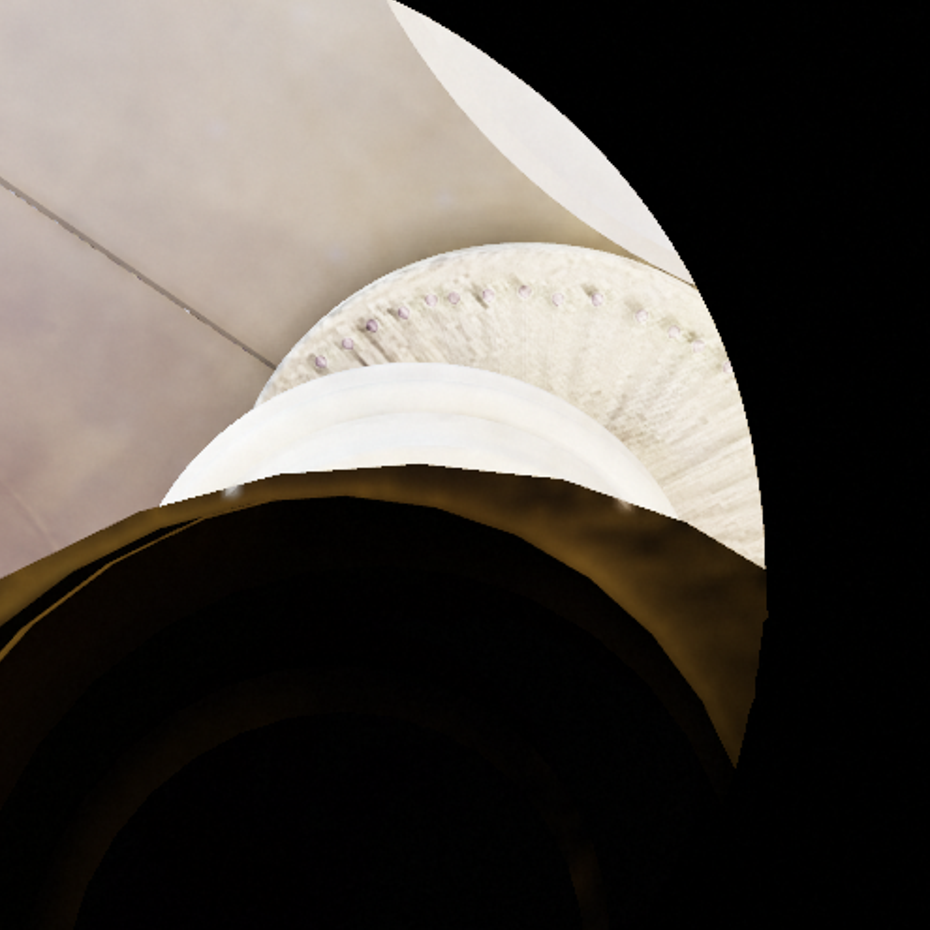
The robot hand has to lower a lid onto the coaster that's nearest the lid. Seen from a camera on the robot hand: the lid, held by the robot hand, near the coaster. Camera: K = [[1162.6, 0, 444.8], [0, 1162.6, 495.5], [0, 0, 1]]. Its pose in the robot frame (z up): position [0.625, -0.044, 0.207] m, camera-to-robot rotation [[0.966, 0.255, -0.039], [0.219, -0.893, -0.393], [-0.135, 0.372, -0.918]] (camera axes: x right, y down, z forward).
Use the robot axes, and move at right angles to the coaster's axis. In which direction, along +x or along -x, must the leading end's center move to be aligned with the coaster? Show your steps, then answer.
Move right ≈ 12.8 mm, along [1.00, 0.01, 0.00]
Move to the far side ≈ -9.4 mm, along [0.01, -1.00, 0.00]
x: 12.8 × 1.0 + -9.4 × 0.01 = 12.7 mm
So: +x
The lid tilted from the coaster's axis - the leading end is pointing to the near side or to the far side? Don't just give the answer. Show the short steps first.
Leading end at (417, 652)
10 mm back along its center line: (419, 680)
If it were straight, that would be at (406, 686)
The difference has a component of 8.3 px to the near side
At about 5.8 px/mm, that's 8.3 / 5.8 = 1.4 mm
Its rear end leans asin(1.4 / 10) = 8° that way, so its leading end points to the far side
So: Far side
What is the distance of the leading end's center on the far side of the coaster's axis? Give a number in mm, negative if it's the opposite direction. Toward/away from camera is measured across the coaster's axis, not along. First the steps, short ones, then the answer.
Leading end at (417, 652), coaster at (522, 557)
Gap along the axis ≈ 23.0 mm
Pushed straight on, it lands at (438, 587)
Its miss has a component of 49.1 px to the far side
Scale that way ≈ 5.22 px/mm
Offset = 49.1 / 5.22 = 9.4 mm
So: 9.4
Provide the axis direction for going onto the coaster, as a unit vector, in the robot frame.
[0.00, 0.00, -1.00]
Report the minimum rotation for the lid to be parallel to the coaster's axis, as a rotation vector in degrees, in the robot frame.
[8, -9, 0]
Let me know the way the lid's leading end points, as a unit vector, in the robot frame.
[-0.16, -0.15, -0.98]
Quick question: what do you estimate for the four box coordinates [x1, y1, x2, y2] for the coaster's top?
[224, 249, 839, 809]
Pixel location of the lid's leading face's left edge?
(123, 596)
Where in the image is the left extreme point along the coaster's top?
(227, 483)
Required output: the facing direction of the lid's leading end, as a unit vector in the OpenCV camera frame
[-0.05, -0.27, 0.96]
